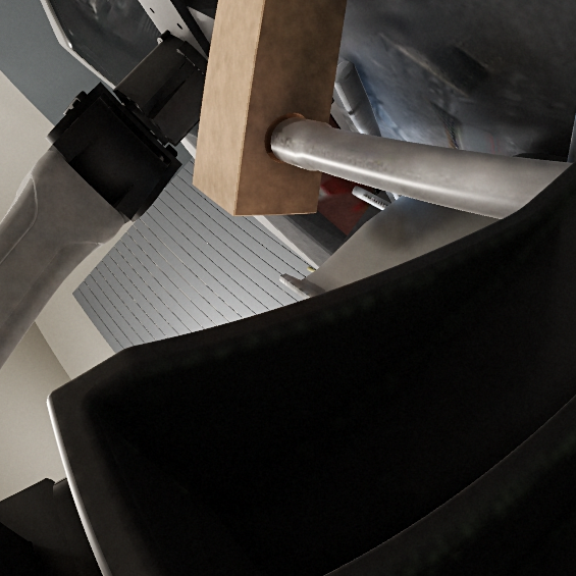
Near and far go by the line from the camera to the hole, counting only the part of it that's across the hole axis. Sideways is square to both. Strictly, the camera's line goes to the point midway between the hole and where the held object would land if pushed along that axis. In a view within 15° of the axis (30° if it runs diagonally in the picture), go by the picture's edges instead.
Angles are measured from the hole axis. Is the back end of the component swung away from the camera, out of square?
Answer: No
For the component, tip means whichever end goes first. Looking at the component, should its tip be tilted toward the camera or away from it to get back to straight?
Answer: toward
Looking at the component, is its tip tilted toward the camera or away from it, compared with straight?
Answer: away
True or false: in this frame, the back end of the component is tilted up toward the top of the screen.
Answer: True
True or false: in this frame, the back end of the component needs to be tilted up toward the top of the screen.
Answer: False
